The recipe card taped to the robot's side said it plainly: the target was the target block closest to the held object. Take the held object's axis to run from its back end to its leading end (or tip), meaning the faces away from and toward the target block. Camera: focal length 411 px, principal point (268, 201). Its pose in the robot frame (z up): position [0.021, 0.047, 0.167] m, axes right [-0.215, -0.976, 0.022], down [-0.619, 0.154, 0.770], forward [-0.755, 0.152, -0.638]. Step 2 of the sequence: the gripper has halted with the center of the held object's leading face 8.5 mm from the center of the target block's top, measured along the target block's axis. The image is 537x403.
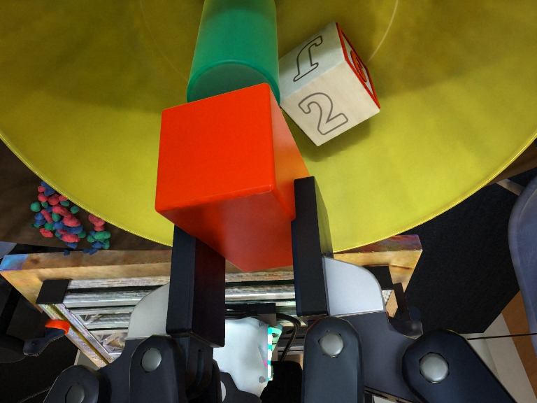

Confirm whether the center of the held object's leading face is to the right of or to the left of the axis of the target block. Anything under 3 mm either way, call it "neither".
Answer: right

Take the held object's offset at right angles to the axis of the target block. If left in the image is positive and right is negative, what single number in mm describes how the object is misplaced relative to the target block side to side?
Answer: -6 mm

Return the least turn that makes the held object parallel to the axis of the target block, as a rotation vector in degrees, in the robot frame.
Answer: [1, 15, 0]

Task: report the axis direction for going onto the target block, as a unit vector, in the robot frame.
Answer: [0.00, 0.00, -1.00]

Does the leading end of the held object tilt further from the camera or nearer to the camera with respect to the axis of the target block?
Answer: nearer

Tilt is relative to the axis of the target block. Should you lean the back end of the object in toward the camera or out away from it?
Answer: toward

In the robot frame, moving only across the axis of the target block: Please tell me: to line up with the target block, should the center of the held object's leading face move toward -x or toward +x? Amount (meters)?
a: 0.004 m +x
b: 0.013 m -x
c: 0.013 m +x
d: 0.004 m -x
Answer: c

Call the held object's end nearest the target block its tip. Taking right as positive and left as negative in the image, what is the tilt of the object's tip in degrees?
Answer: -3°

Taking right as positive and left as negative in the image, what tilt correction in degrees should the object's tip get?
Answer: 3°

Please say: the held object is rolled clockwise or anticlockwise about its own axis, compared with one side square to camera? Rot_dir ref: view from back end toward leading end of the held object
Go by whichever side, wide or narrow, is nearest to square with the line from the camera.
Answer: anticlockwise

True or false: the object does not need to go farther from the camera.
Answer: True

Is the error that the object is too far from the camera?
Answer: Yes

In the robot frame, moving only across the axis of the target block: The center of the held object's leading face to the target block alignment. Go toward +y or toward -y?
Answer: +y

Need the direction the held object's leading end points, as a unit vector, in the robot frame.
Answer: [0.26, -0.02, -0.97]

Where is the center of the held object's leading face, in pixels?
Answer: (251, 151)

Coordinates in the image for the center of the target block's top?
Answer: (233, 103)

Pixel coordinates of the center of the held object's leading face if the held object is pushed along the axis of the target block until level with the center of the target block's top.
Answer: (251, 133)

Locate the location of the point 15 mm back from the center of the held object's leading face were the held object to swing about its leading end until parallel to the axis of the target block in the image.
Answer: (251, 188)

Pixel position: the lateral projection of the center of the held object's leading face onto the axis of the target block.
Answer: (232, 121)
